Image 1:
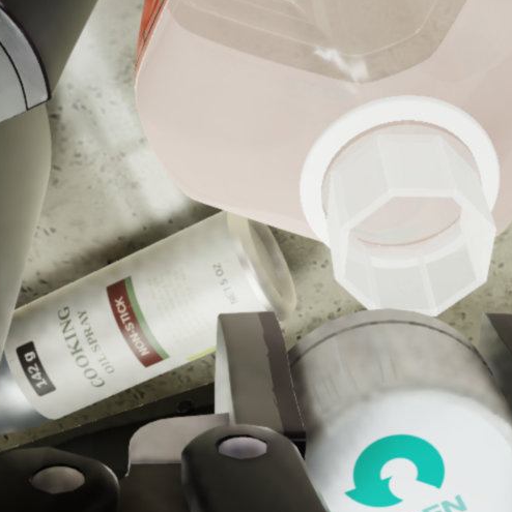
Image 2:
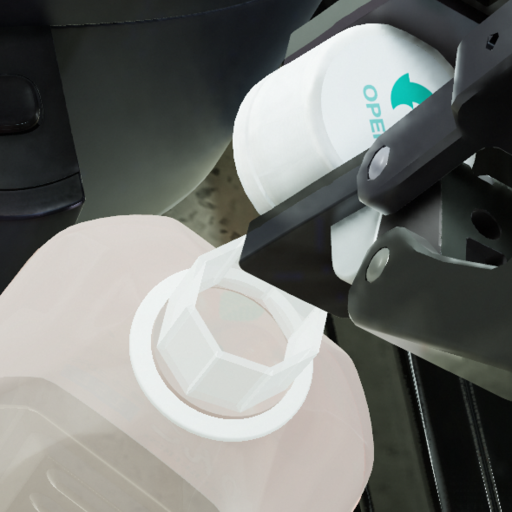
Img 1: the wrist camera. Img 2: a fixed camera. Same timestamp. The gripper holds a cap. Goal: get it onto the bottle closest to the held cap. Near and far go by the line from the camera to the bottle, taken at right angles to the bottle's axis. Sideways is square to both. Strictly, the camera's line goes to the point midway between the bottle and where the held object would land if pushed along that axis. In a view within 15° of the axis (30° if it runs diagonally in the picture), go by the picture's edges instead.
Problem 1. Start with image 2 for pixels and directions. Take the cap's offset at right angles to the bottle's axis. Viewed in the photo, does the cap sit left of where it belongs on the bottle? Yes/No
Yes

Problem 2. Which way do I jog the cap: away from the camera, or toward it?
toward

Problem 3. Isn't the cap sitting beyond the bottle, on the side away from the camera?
Yes

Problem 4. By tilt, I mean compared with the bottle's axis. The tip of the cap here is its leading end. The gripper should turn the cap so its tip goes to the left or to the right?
So the tip goes to the right.
